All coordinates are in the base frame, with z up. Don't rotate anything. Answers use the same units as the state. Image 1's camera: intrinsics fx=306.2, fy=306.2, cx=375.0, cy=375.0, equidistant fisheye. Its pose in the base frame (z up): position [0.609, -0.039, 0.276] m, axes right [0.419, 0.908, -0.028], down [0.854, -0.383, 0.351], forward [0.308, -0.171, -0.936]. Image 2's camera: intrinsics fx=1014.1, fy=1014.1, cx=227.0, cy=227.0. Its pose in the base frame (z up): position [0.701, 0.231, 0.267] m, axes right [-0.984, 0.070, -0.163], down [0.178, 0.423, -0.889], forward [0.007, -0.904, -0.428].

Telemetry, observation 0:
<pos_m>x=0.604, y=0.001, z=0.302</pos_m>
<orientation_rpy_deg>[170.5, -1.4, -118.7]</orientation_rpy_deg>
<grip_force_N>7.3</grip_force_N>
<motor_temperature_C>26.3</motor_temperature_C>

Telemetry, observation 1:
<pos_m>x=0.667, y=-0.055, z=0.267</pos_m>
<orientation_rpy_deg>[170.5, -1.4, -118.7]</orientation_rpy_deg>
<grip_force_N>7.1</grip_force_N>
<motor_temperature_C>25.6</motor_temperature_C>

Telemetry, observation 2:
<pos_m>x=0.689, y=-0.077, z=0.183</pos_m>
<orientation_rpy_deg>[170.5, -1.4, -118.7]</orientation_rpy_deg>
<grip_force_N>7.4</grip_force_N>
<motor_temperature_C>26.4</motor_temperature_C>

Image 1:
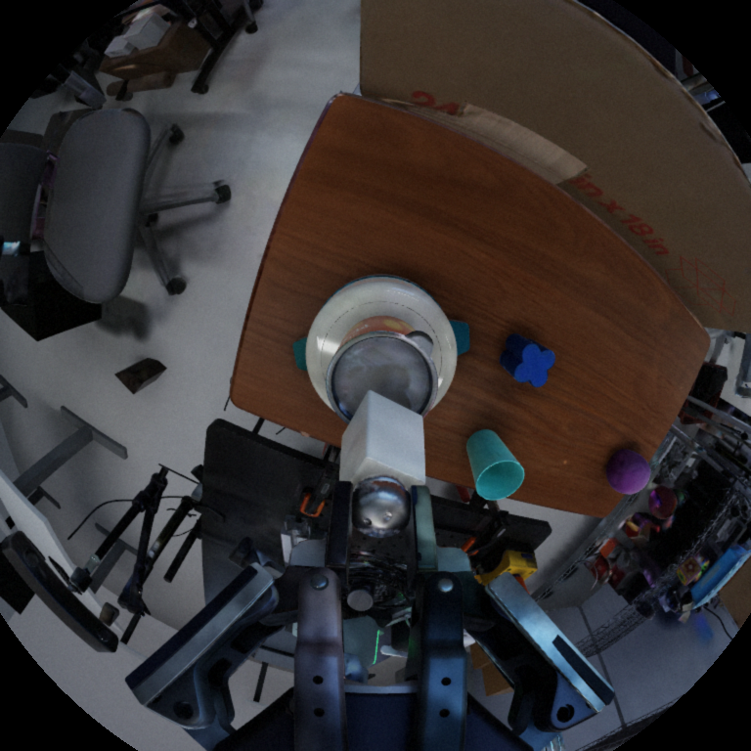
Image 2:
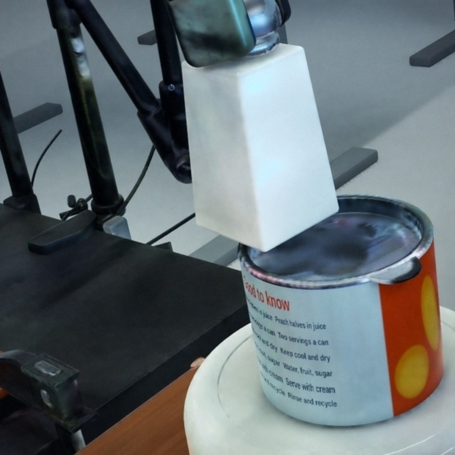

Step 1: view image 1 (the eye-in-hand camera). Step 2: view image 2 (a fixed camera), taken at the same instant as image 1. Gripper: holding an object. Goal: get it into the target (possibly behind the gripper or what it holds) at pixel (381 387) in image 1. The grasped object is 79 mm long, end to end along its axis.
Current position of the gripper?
x=0.689, y=-0.077, z=0.183
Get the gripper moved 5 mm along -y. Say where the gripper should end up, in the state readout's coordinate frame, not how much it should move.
x=0.689, y=-0.082, z=0.183
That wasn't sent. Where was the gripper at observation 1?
x=0.667, y=-0.055, z=0.267
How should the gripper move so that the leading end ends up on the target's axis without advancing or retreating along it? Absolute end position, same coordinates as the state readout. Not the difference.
x=0.669, y=-0.068, z=0.183
